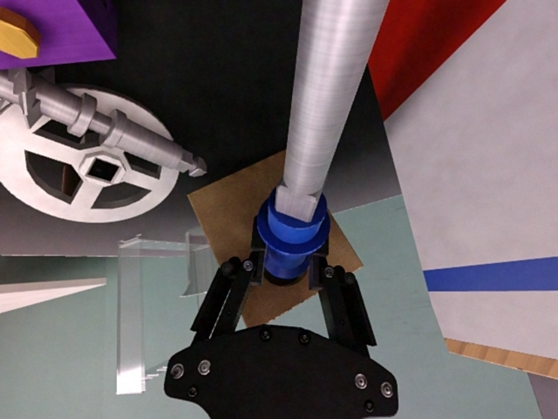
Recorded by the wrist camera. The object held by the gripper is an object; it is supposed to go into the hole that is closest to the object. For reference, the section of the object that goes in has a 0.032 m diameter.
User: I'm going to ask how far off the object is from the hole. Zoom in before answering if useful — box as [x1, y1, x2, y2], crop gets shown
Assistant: [190, 90, 420, 320]
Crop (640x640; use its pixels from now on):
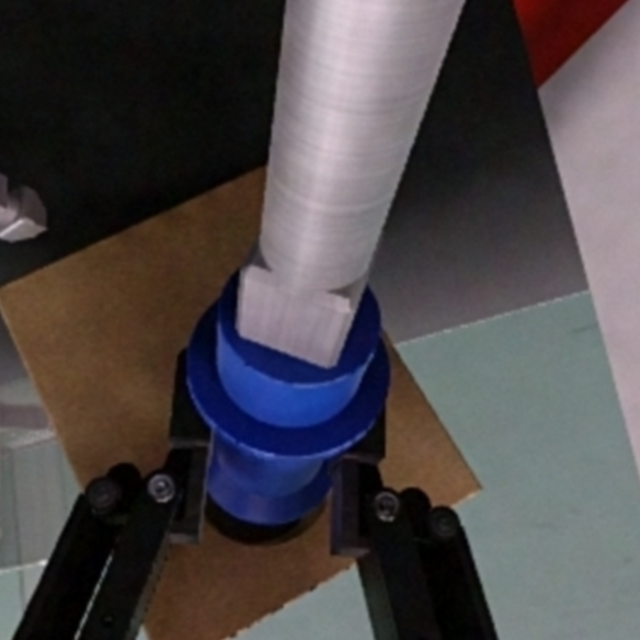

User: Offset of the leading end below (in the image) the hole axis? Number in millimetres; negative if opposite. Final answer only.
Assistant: -2.6

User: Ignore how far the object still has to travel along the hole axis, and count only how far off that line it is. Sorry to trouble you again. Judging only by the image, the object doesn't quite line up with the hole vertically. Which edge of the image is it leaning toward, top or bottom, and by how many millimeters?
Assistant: Top, 2.6 mm

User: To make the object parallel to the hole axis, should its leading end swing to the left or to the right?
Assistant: right

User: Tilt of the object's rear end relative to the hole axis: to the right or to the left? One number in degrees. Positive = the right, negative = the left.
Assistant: +2

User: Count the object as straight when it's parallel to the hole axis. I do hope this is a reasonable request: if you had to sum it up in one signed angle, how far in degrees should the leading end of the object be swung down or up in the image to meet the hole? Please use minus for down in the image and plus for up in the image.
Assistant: +14°

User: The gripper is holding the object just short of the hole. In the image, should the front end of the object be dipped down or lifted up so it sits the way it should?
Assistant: up
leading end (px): (267, 453)
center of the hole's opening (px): (260, 468)
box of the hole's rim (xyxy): [186, 395, 334, 546]
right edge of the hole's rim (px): (334, 468)
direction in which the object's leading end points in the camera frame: [-0.05, 0.51, 0.86]
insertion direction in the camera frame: [-0.02, 0.30, 0.95]

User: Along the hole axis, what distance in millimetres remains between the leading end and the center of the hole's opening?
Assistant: Unclear when looking along the axis: about 0 to 16 mm. A look from the side would settle it.
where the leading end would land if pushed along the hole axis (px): (265, 457)
